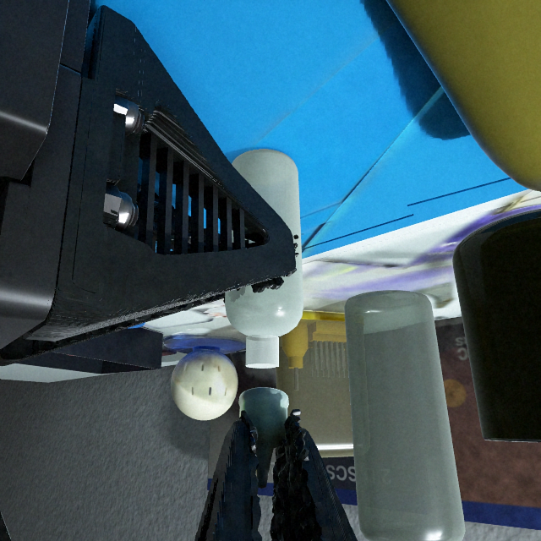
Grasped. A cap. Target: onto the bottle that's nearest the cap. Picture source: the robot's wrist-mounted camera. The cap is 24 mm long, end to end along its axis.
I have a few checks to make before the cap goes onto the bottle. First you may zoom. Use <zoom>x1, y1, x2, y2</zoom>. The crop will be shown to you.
<zoom>190, 320, 380, 510</zoom>
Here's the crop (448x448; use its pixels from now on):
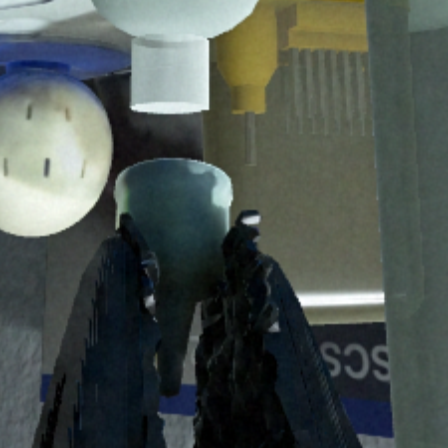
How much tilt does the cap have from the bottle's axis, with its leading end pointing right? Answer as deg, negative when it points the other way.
+1
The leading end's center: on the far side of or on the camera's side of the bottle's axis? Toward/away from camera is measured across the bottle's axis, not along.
Camera's side
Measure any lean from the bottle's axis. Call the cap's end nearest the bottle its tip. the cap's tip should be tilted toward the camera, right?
yes
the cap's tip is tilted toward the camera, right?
no
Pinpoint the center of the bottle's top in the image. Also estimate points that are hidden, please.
(169, 108)
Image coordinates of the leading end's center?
(173, 185)
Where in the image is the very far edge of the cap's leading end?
(172, 211)
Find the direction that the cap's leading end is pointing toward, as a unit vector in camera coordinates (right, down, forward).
[0.01, -0.73, 0.68]
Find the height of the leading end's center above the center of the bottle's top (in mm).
10.6 mm
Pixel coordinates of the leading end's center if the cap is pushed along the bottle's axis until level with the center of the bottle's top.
(173, 100)
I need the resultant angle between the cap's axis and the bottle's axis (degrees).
22 degrees
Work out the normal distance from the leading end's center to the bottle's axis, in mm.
7.1 mm
